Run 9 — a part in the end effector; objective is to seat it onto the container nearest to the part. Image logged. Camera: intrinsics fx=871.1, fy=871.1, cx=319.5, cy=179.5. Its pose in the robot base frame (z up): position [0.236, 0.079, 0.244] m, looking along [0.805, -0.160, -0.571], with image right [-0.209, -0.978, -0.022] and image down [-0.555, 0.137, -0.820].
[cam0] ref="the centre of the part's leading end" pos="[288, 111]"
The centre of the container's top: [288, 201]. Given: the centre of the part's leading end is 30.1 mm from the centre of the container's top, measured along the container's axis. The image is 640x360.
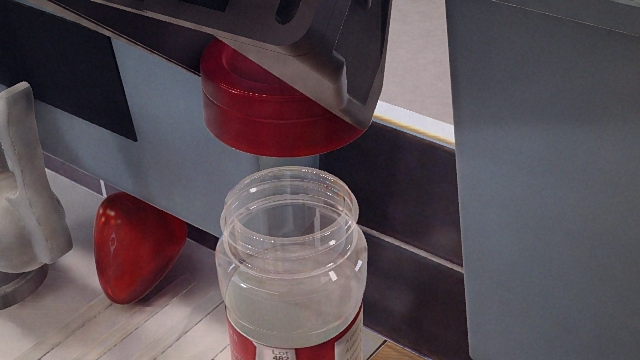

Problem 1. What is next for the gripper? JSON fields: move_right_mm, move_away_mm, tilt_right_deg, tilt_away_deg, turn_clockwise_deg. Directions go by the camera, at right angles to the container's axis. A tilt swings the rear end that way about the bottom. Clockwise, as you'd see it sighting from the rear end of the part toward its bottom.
{"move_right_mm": -1.3, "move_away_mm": 1.2, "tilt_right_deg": -1, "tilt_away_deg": 0, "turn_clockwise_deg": 0}
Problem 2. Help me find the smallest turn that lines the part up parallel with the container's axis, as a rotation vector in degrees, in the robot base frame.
[-1, 0, 0]
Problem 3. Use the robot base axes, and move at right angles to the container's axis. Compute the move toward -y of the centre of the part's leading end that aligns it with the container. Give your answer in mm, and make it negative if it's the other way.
-1.1
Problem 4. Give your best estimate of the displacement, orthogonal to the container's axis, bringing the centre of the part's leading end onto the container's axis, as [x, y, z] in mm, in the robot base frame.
[1.4, 1.1, 0.0]
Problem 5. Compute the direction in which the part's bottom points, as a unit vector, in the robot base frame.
[0.01, 0.01, -1.00]
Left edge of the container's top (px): [222, 204]
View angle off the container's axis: 53.8°
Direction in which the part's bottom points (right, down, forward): [0.01, 0.82, 0.57]
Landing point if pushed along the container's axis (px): [293, 203]
